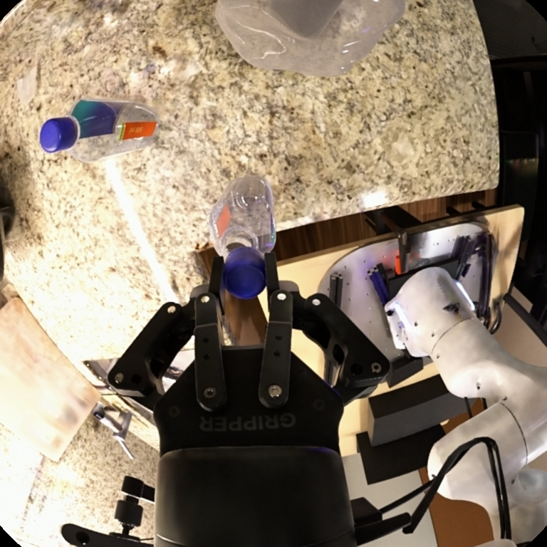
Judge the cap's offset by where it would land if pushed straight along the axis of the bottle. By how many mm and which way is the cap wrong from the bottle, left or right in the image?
8.2 mm right
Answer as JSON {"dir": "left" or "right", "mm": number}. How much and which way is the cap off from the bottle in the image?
{"dir": "right", "mm": 8.2}
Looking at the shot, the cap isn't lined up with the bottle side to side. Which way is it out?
Right
